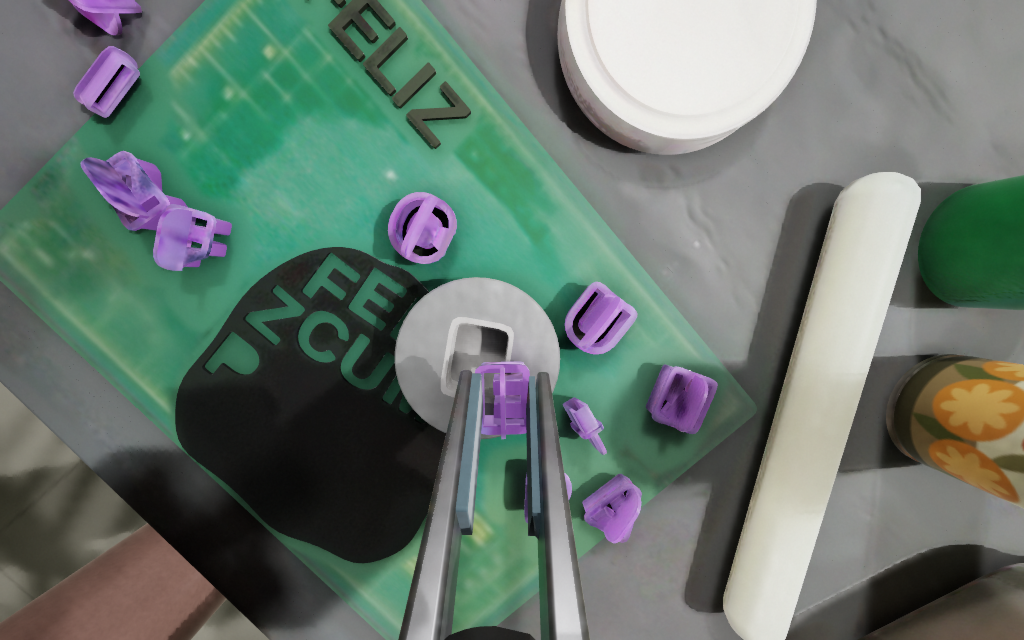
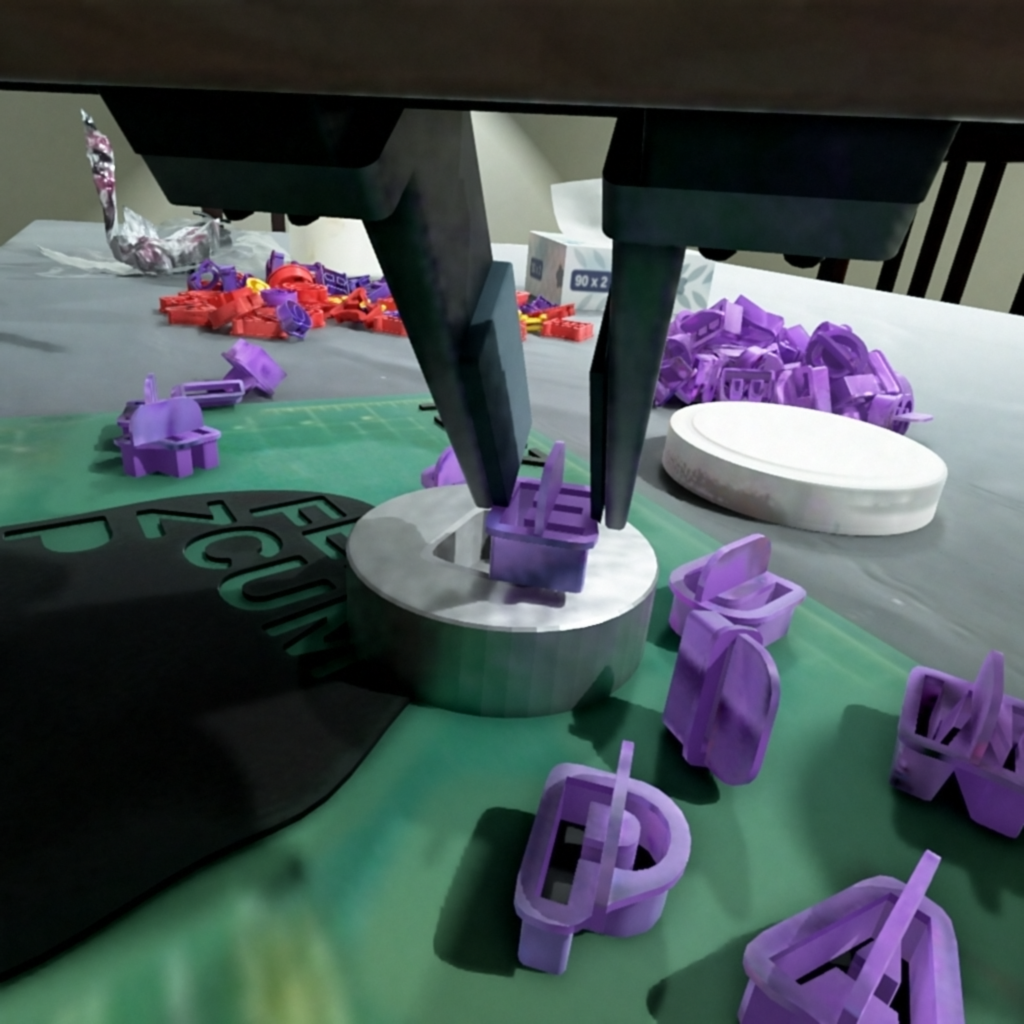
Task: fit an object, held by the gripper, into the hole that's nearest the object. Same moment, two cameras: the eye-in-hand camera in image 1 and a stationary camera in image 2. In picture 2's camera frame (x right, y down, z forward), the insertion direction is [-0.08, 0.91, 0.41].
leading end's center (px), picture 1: (503, 390)
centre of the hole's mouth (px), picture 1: (477, 360)
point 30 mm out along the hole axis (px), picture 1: (470, 381)
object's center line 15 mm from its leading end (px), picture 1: (503, 403)
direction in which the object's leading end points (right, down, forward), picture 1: [-0.01, -0.13, 0.99]
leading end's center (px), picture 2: (544, 557)
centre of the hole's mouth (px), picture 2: (504, 541)
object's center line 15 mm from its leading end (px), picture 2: (550, 490)
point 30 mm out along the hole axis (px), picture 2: (515, 412)
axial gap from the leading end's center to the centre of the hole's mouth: 3.8 mm
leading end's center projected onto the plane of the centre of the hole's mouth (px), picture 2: (542, 574)
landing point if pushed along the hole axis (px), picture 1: (503, 387)

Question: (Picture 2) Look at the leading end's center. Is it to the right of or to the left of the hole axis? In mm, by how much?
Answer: right, 8.9 mm

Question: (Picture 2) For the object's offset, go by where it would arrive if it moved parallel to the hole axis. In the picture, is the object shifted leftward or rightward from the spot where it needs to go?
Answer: It's shifted rightward.

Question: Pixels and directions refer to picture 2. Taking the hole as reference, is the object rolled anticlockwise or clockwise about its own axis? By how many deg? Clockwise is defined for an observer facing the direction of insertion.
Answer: anticlockwise, 11°

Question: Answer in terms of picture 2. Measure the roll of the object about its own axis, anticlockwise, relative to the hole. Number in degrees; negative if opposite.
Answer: 11

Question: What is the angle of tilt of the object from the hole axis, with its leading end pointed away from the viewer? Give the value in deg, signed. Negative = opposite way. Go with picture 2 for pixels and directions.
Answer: 1

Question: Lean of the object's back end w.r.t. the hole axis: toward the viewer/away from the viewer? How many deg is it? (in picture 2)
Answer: toward, 1°

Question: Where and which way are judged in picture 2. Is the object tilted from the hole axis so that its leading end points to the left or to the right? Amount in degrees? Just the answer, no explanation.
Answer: right, 1°

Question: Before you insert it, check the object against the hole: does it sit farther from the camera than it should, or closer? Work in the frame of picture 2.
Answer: Closer

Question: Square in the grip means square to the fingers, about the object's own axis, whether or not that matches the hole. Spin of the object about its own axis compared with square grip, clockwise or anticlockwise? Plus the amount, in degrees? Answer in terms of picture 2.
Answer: anticlockwise, 3°

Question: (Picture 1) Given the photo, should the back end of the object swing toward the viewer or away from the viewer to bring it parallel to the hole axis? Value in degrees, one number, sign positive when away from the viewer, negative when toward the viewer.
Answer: -1

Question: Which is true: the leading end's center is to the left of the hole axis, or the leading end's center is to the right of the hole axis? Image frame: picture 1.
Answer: right

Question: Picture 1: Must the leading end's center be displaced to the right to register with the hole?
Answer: no
